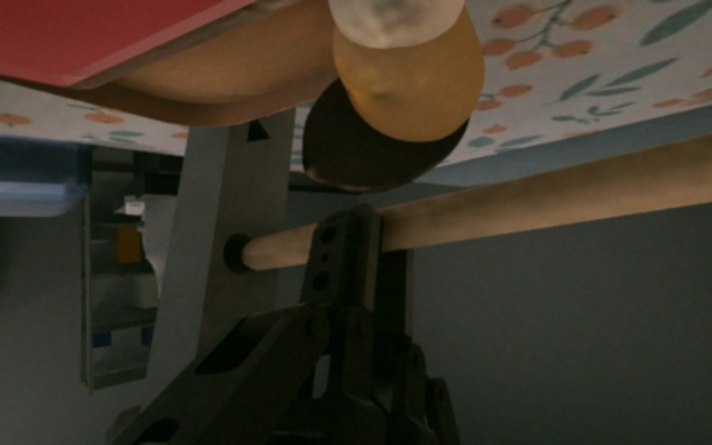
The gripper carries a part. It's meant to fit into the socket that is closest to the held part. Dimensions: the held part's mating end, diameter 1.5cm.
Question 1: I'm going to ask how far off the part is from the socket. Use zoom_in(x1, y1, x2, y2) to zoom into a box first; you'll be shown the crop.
zoom_in(190, 180, 330, 320)
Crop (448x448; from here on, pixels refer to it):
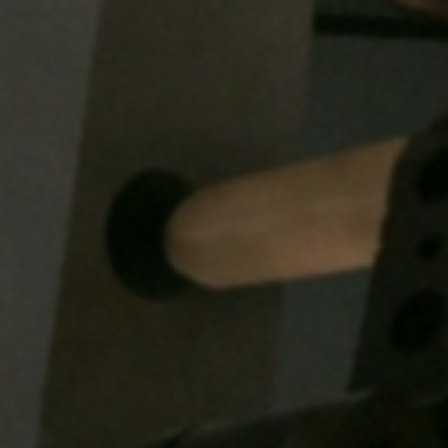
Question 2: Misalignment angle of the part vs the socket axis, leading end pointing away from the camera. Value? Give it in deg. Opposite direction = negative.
1
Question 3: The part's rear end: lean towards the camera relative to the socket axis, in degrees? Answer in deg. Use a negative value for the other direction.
1
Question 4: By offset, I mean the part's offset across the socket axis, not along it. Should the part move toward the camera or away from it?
toward
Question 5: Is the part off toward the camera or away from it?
away
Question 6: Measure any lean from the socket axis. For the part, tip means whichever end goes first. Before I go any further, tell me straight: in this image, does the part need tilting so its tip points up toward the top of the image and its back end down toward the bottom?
Yes
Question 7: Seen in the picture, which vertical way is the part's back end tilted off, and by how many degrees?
Up, 5°
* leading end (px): (192, 241)
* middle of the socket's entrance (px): (161, 235)
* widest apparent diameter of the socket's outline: 133 px
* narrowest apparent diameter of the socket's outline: 107 px
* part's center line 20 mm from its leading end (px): (288, 222)
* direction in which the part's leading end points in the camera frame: [-0.80, 0.18, 0.58]
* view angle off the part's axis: 40°
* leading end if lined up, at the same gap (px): (166, 235)
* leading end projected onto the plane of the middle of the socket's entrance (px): (186, 242)
